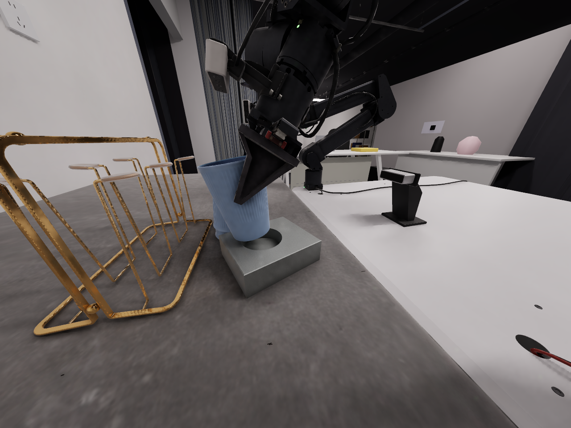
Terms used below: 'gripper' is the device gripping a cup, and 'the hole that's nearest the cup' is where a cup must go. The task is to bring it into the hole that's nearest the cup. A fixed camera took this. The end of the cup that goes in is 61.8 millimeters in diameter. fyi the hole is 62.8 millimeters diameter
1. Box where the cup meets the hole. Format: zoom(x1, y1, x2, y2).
zoom(190, 150, 330, 290)
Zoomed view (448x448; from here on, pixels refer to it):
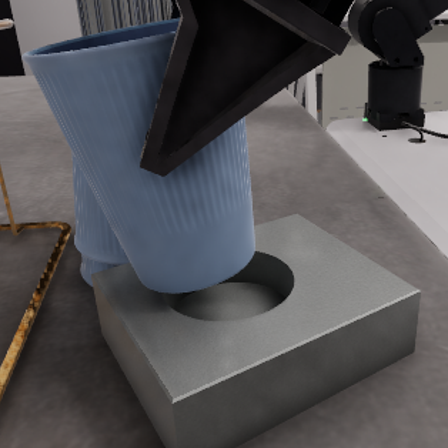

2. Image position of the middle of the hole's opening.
(229, 281)

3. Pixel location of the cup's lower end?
(198, 260)

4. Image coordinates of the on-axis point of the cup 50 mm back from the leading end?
(170, 164)

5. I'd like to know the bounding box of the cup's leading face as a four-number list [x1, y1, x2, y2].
[140, 232, 255, 294]

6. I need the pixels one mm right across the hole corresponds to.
2.1

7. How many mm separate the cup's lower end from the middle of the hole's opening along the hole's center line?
7.9 mm

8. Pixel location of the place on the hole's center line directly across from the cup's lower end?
(228, 267)

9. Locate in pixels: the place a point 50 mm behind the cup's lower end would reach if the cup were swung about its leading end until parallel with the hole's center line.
(189, 163)

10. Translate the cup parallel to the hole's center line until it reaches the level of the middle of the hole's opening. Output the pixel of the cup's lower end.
(199, 274)

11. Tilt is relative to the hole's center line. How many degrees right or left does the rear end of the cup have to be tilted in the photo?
10° right.

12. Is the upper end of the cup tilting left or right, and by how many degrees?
Left, 10 degrees

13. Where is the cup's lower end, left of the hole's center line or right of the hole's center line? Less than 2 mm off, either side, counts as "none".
left

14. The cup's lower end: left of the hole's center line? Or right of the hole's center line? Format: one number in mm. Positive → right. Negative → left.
-13.6

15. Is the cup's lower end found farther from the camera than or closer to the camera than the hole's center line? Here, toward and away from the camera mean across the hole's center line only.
farther

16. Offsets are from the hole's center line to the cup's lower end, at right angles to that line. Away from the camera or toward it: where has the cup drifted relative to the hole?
Away from it
